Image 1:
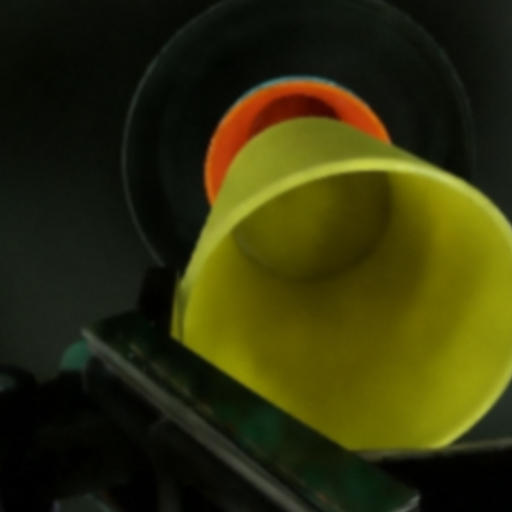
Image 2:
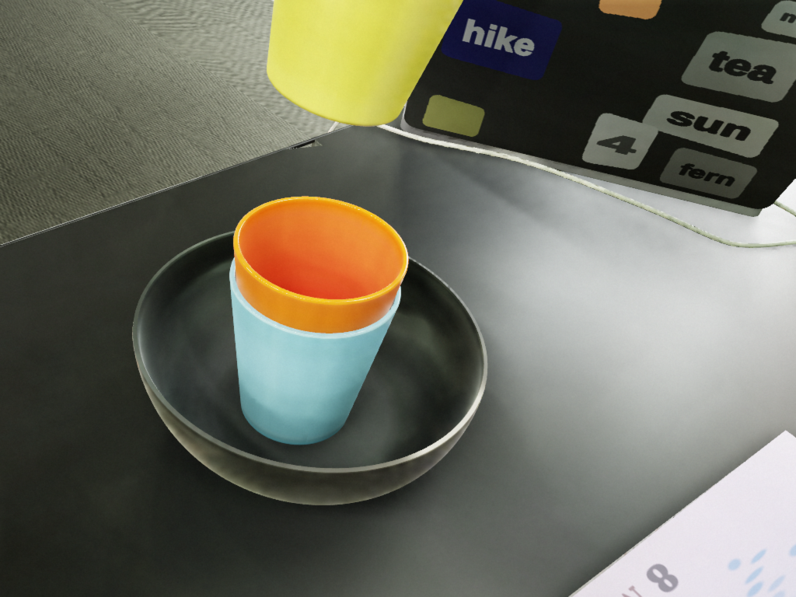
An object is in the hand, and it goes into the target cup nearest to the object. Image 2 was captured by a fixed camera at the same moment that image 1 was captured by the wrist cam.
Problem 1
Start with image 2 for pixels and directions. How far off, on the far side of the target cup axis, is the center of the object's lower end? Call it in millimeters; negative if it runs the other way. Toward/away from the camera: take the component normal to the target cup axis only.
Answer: +4.4
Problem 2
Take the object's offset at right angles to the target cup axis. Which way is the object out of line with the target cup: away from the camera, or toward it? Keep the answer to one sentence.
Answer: It is out of line away from the camera.
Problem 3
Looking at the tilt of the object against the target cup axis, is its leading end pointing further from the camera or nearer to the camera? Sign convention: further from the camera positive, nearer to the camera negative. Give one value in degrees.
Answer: -2
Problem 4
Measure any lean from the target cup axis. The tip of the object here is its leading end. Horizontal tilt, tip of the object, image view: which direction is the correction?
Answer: Right
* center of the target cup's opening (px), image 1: [300, 176]
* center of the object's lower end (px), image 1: [308, 202]
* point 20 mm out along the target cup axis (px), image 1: [302, 188]
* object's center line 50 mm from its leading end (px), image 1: [334, 270]
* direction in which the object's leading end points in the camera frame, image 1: [-0.05, -0.30, 0.95]
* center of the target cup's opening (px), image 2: [322, 245]
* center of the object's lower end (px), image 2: [333, 91]
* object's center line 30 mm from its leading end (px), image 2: [356, 20]
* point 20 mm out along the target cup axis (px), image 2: [329, 208]
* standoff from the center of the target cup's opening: 71.7 mm
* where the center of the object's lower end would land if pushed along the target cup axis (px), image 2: [309, 237]
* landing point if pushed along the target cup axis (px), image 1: [303, 158]
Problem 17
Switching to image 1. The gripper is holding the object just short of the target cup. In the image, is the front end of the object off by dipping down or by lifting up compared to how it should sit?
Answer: up
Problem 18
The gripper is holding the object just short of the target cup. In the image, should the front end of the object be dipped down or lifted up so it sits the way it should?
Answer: down
